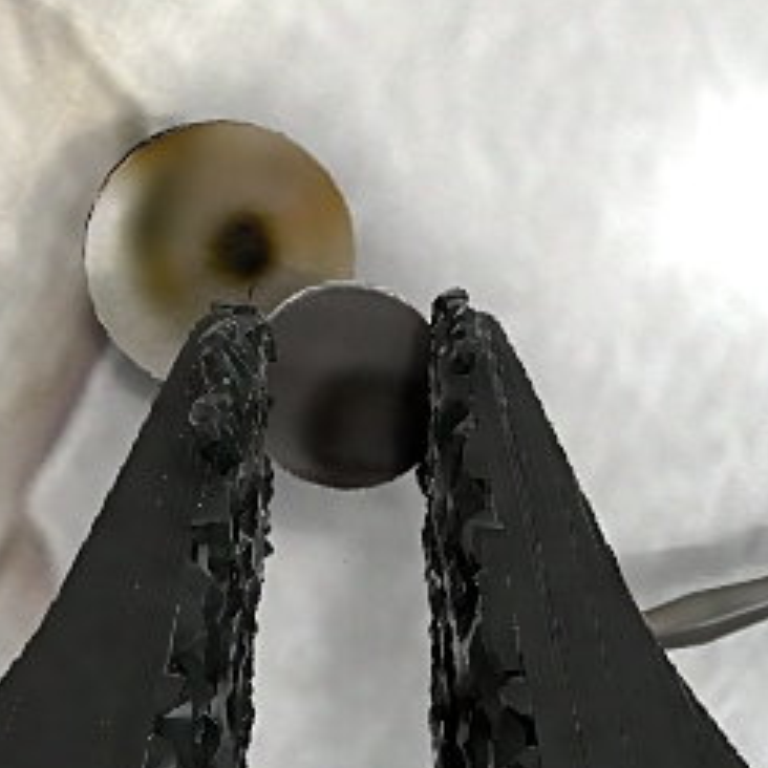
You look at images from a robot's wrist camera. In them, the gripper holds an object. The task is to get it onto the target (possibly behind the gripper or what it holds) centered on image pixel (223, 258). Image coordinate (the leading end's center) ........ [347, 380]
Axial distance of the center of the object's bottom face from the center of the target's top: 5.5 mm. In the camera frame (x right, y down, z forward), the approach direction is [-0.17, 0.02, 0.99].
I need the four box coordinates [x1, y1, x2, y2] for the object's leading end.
[246, 280, 448, 477]
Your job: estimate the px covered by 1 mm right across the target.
11.6
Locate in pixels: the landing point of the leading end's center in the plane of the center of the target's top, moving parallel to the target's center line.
[332, 367]
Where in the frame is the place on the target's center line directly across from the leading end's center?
[232, 265]
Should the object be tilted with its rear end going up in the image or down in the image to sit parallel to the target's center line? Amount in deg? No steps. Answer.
Down, 1°
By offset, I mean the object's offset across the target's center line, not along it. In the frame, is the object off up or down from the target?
down
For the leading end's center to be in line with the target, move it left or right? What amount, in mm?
Left, 9.6 mm
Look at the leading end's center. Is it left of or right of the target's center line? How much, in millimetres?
Right, 9.6 mm
